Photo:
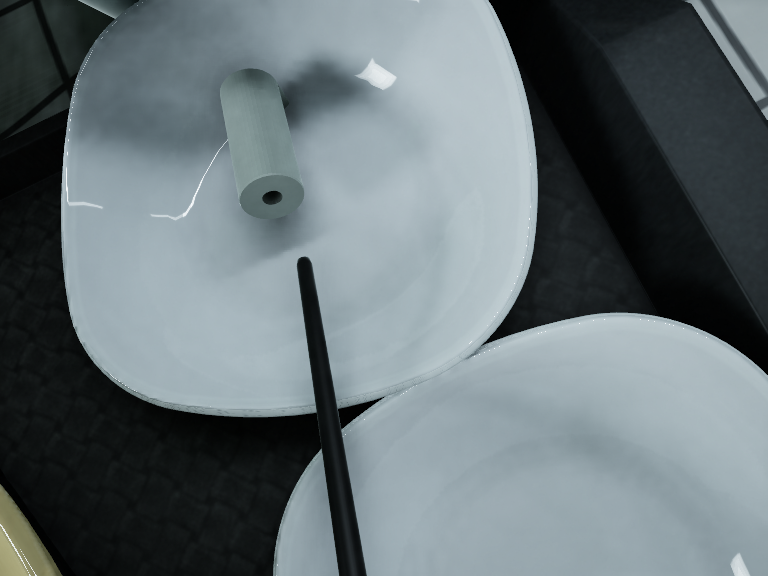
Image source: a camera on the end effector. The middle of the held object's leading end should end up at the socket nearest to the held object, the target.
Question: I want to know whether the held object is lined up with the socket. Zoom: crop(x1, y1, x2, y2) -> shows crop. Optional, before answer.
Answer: crop(150, 120, 410, 380)
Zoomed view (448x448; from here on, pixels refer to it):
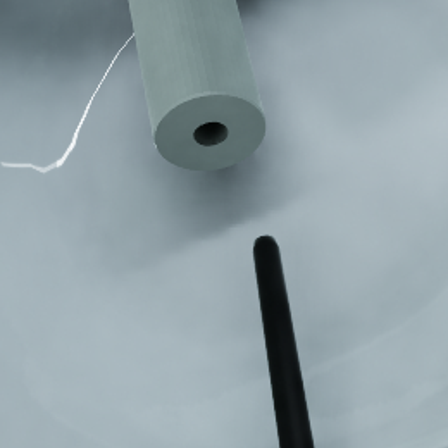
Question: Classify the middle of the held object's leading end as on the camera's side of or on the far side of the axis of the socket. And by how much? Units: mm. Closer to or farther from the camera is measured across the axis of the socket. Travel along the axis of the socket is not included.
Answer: 0.0 mm
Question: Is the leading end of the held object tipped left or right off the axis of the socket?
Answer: Right
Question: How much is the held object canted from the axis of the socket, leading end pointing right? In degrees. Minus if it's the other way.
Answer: 3
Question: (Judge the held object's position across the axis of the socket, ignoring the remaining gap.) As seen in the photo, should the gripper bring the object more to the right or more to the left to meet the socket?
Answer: It should bring it more to the left.
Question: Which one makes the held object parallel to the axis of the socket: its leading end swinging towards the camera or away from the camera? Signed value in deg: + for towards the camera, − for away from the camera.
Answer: -3
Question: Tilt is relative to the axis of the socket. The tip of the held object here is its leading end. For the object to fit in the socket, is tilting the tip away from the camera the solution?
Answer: Yes
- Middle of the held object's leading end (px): x=264, y=238
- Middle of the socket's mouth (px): x=210, y=134
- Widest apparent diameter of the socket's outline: 35 px
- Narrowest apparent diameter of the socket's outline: 23 px
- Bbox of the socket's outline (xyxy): [193, 121, 228, 146]
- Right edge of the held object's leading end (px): x=276, y=236
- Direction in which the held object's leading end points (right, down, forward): [-0.19, -0.85, 0.50]
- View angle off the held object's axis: 57 degrees
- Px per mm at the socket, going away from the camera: 4.6
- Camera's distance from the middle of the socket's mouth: 18.2 cm
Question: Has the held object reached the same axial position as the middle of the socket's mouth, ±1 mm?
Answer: No
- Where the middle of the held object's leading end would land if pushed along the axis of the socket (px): x=238, y=128
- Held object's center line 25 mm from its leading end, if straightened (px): x=300, y=392
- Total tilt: 5 degrees
